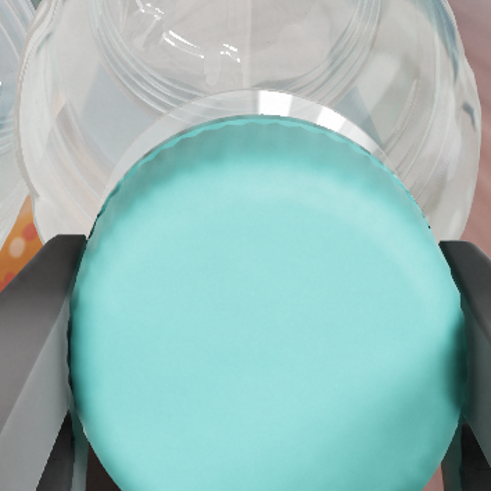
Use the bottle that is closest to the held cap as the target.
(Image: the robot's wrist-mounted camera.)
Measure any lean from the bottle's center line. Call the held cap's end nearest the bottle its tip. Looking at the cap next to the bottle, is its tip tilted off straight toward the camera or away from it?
Its tip is tilted off away from the camera.
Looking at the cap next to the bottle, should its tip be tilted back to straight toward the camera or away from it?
Its tip should be tilted back toward the camera.
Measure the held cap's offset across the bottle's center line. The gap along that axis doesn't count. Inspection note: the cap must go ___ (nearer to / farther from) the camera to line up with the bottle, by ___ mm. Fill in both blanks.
Farther from, 2.0 mm
